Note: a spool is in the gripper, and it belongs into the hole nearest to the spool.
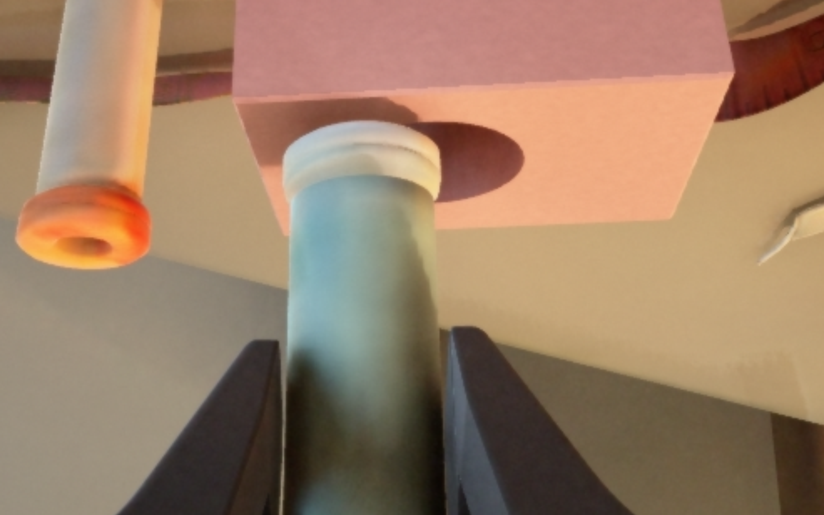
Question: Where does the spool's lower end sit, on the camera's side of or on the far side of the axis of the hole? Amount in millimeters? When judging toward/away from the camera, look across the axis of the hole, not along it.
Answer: camera's side, 9.8 mm
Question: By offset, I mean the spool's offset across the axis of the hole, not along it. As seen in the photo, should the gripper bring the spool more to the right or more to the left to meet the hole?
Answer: It should bring it more to the right.
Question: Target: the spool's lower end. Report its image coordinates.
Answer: (361, 152)
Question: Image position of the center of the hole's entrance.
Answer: (430, 165)
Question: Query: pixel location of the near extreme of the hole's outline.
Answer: (431, 121)
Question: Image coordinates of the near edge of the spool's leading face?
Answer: (357, 115)
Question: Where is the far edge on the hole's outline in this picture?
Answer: (429, 203)
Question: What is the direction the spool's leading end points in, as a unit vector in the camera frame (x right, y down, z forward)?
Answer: [0.00, -0.88, 0.47]
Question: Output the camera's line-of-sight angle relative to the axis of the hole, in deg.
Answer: 64°
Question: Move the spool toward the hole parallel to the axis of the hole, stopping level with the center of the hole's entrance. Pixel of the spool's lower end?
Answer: (361, 131)
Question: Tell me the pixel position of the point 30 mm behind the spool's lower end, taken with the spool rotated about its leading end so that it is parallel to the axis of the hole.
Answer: (365, 413)
